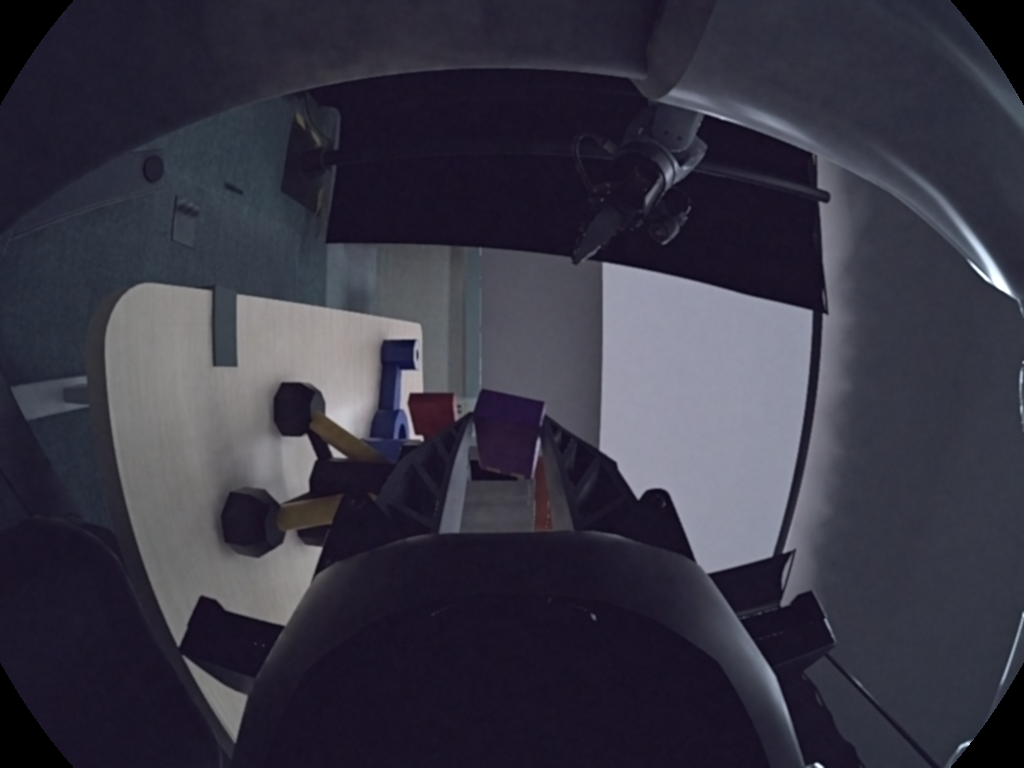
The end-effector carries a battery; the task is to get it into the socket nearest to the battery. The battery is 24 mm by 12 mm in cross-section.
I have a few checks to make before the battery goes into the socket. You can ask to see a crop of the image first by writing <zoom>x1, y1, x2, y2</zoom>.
<zoom>410, 350, 640, 580</zoom>
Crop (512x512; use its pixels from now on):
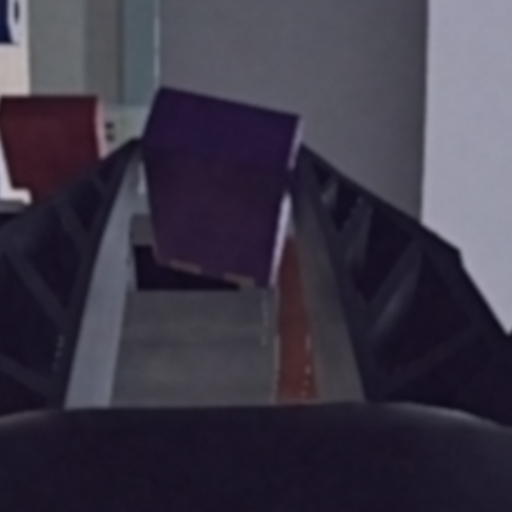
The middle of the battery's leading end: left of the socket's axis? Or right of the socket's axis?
right
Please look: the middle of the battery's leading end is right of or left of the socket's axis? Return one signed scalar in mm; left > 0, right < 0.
-7.5
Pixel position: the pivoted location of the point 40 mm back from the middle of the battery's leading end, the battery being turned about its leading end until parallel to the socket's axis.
[222, 114]
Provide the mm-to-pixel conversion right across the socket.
4.3
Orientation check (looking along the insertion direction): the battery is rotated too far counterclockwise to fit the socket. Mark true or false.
False
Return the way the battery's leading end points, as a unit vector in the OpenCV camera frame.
[-0.01, 0.57, 0.82]
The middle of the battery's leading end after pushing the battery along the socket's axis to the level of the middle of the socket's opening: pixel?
[218, 309]
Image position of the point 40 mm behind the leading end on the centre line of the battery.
[220, 155]
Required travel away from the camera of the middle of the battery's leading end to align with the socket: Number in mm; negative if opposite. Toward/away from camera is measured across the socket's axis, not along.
11.7
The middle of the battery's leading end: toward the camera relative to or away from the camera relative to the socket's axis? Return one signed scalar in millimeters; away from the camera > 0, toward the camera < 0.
-11.7
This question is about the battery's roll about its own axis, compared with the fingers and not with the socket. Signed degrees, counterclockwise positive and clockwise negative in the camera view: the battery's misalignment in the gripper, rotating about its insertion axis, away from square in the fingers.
-14.1°
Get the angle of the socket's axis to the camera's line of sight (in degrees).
34.8°
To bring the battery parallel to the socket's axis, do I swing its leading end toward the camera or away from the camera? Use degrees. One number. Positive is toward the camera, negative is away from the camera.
12.5
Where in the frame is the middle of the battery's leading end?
[219, 252]
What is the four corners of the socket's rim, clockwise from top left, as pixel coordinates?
[131, 243], [239, 243], [240, 291], [128, 291]
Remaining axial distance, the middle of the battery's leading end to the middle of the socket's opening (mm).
22.1 mm
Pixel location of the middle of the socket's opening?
[184, 267]
